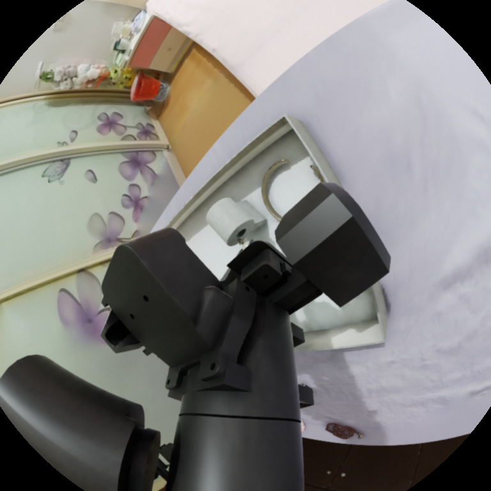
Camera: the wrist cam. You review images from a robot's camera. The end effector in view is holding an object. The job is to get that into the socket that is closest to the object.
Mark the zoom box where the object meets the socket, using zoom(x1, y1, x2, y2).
zoom(170, 180, 270, 280)
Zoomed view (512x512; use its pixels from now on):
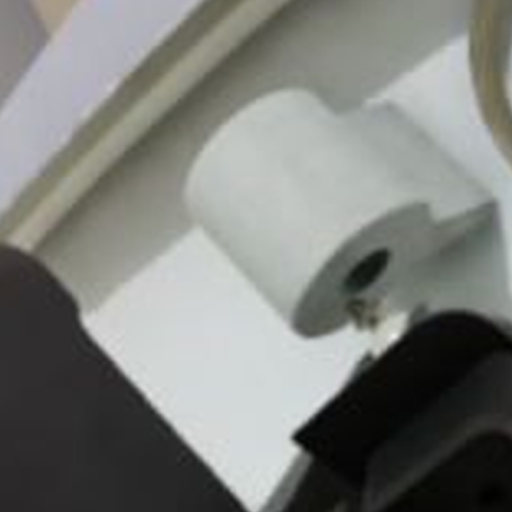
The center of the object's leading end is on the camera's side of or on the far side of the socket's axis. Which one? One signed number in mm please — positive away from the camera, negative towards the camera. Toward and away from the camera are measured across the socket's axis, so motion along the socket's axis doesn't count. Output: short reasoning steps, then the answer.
Leading end at (350, 302), socket at (365, 273)
Gap along the axis ≈ 1.3 mm
Pushed straight in, it lands at (346, 297)
Its miss has a component of 4.8 px away from the camera
Scale that way ≈ 1.87 px/mm
Offset = 4.8 / 1.87 = 2.6 mm
So: 2.6
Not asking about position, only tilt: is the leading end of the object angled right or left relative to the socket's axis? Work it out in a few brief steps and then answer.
Leading end at (350, 302)
10 mm back along its center line: (389, 333)
If it were straight, that would be at (384, 338)
The difference has a component of 6.6 px right
At about 5.23 px/mm, that's 6.6 / 5.23 = 1.3 mm
Its tail end leans asin(1.3 / 10) = 7° that way, so its leading end points left
So: Left
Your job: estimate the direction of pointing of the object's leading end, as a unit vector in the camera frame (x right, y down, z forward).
[-0.75, -0.61, 0.26]
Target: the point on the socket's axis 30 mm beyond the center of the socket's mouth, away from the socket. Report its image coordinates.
(470, 383)
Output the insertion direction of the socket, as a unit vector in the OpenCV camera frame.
[-0.65, -0.69, 0.31]
